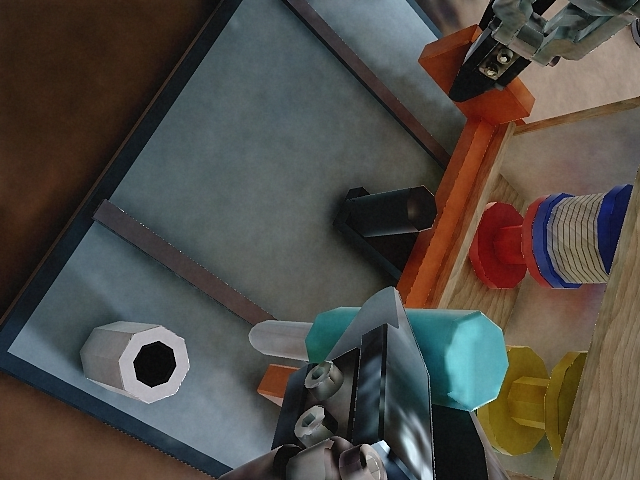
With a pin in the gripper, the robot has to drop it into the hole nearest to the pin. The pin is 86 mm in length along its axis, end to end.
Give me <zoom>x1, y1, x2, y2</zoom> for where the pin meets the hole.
<zoom>40, 160, 350, 470</zoom>
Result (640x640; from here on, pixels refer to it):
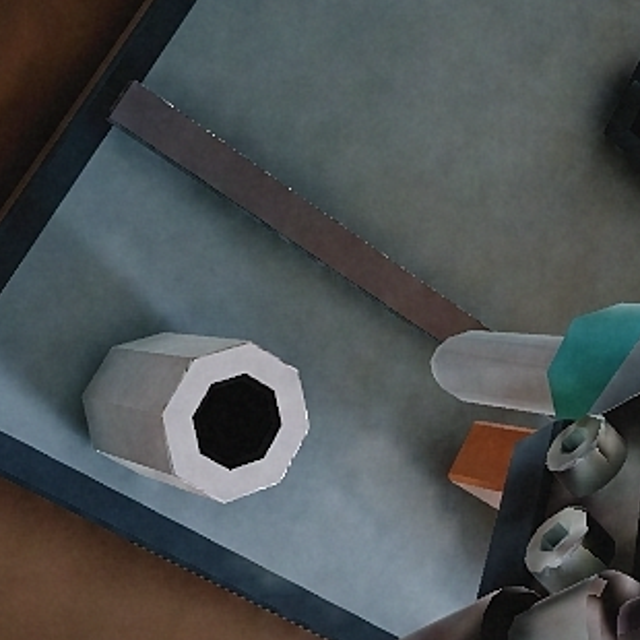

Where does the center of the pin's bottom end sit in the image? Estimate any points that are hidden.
[446, 363]

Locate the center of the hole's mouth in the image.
[238, 421]

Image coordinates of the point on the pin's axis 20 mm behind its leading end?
[519, 371]

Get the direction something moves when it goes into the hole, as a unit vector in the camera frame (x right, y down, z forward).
[-0.61, 0.07, 0.79]

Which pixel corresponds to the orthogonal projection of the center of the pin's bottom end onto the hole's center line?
[315, 438]

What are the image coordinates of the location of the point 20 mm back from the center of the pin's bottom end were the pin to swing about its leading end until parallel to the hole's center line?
[528, 371]

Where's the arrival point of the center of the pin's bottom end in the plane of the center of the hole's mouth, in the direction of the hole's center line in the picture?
[361, 354]

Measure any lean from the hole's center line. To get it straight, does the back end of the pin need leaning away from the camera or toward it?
Away from the camera

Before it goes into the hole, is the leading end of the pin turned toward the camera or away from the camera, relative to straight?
away

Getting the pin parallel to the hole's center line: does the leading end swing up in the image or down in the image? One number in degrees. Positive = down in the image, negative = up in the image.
1

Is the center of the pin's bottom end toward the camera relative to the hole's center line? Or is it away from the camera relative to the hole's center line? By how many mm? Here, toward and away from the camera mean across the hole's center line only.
Away, 18.3 mm
